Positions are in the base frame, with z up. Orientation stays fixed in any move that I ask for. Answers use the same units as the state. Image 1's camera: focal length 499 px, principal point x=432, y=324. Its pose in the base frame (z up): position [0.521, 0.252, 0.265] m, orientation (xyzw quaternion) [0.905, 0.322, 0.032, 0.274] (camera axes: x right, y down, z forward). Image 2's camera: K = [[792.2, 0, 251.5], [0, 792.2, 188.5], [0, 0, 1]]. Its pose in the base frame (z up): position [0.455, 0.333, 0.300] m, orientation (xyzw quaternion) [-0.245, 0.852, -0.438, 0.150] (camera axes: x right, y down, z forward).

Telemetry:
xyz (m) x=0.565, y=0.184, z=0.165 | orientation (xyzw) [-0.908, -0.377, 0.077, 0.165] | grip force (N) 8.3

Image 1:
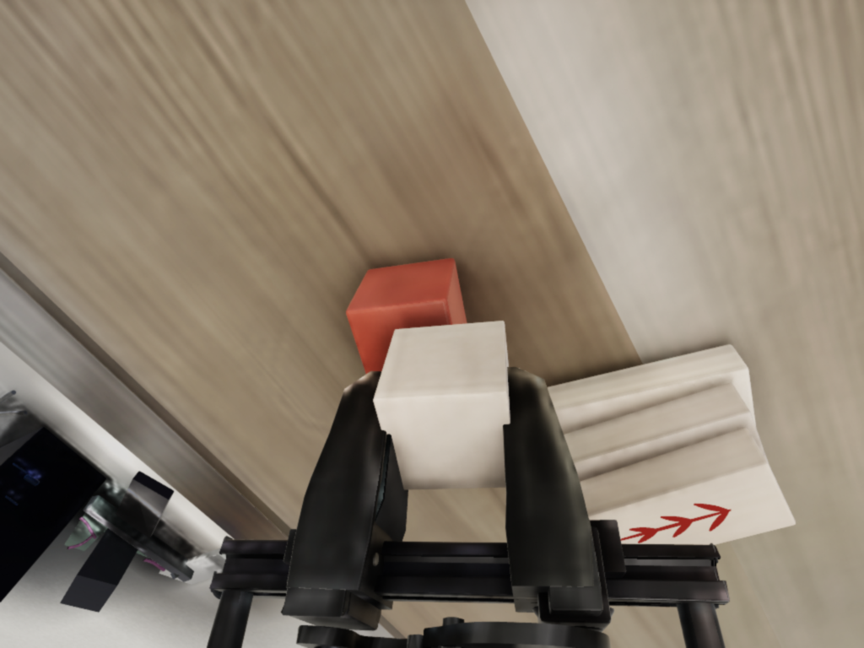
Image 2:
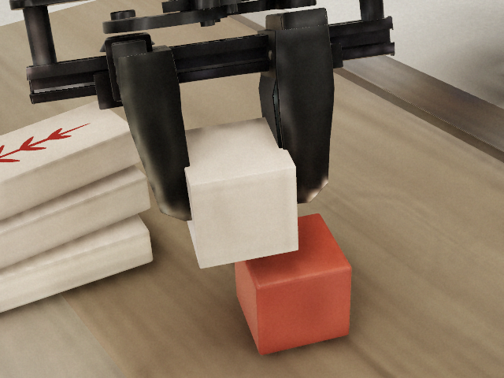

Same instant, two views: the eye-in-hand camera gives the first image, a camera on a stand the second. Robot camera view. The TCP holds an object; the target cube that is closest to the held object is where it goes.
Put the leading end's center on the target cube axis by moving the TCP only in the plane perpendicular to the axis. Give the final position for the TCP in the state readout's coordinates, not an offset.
x=0.553, y=0.175, z=0.165
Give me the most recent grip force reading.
8.3 N
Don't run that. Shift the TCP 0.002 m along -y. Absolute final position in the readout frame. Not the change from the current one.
x=0.565, y=0.182, z=0.165
